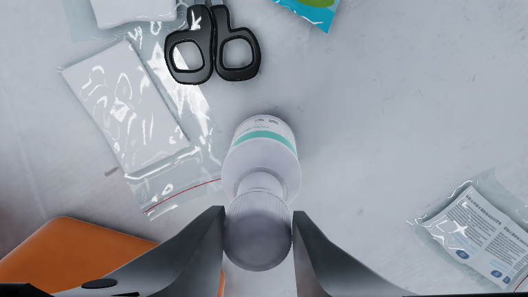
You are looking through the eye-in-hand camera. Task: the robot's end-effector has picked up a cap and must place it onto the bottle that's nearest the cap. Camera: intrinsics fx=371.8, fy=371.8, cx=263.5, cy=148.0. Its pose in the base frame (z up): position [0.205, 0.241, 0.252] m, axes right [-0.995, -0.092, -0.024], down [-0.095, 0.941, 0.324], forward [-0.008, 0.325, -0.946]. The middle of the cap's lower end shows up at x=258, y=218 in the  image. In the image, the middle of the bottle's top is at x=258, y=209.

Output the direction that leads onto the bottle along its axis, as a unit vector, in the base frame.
[0.00, 0.00, -1.00]
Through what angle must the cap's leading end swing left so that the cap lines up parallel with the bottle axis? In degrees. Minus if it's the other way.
0.4
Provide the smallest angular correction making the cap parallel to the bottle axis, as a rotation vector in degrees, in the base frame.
[-4, 0, 0]
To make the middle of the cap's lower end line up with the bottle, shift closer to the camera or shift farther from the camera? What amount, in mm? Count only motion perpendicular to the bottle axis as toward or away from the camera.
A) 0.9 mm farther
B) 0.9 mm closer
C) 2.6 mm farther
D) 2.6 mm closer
C
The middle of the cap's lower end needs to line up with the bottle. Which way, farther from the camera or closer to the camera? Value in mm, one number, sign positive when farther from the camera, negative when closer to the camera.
2.6
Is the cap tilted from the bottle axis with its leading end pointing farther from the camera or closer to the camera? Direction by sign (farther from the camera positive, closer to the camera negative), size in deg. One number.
3.9
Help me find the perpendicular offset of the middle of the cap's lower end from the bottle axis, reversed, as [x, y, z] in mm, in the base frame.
[0.1, 2.6, 0.0]
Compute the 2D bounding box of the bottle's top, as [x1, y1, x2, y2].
[234, 187, 283, 231]
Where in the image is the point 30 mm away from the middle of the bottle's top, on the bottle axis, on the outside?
x=256, y=246
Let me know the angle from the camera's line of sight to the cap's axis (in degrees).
25.7
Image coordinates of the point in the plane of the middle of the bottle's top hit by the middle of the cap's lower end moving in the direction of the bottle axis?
x=259, y=204
